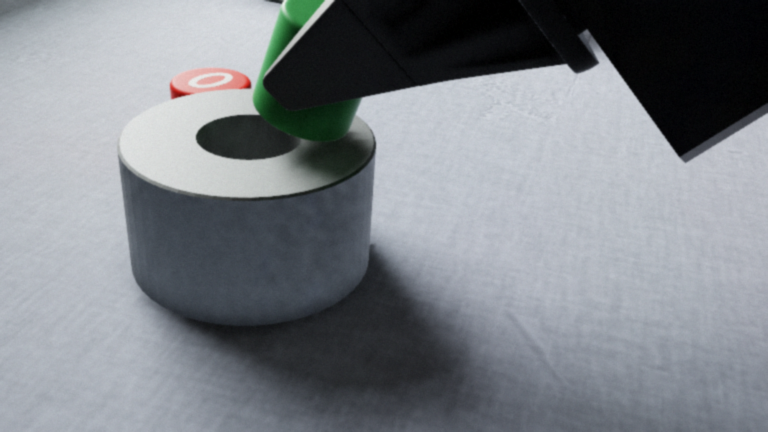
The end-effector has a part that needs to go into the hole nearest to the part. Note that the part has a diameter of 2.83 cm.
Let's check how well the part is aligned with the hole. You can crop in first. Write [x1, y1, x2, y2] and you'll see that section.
[110, 0, 480, 370]
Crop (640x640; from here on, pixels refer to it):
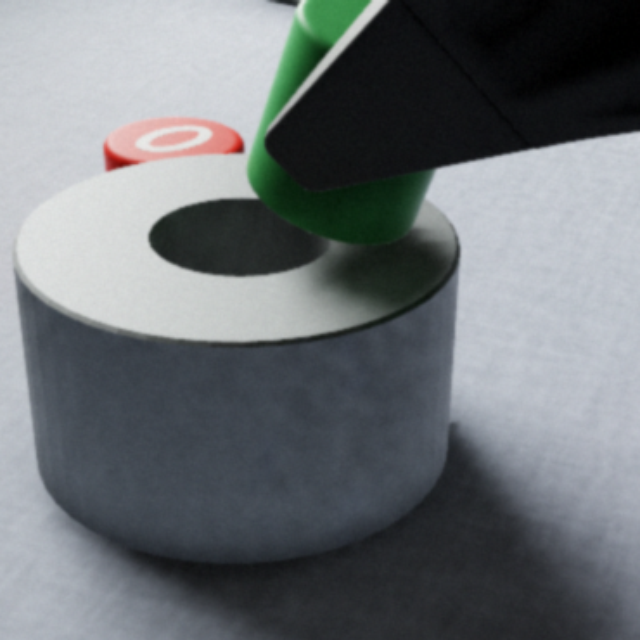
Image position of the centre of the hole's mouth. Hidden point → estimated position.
[241, 235]
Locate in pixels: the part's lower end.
[329, 197]
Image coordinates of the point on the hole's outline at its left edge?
[148, 234]
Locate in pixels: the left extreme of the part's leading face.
[243, 173]
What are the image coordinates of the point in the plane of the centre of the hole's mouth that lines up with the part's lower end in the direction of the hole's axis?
[329, 233]
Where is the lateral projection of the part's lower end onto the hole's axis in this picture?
[240, 198]
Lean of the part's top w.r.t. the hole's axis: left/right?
Right
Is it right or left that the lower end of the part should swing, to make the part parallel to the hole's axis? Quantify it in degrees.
Right, 17 degrees
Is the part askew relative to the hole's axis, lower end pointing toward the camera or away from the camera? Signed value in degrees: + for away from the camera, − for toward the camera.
6
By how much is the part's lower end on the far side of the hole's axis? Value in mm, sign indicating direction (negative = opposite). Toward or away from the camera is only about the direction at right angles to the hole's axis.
0.7
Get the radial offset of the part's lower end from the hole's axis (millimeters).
14.2 mm
